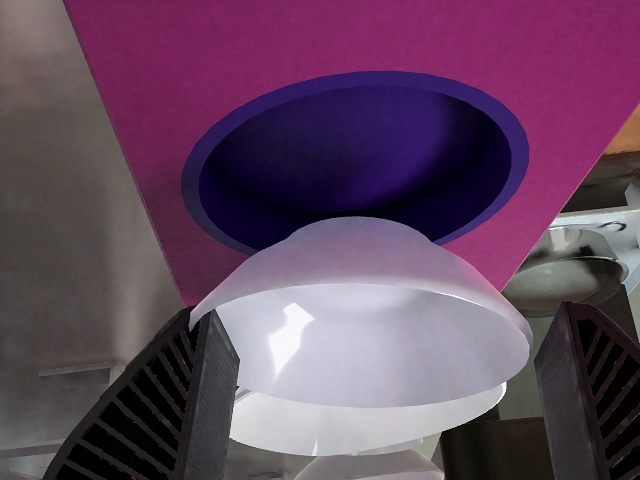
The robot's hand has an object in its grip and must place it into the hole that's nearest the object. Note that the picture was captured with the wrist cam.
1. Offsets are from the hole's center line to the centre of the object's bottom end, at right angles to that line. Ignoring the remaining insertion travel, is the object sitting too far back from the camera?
Yes.

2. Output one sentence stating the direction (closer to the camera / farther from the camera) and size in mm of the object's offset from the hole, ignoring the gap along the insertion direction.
The object is 19.0 mm farther from the camera.

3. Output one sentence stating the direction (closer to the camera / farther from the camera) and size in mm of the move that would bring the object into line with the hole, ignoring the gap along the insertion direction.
Move it 19.0 mm closer to the camera.

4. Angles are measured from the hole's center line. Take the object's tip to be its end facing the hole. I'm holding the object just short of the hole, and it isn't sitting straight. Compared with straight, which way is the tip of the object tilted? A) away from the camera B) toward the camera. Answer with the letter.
A

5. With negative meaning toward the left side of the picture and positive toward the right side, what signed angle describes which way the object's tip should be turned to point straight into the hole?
-7°

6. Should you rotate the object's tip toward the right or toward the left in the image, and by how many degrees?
Toward the left, 7°
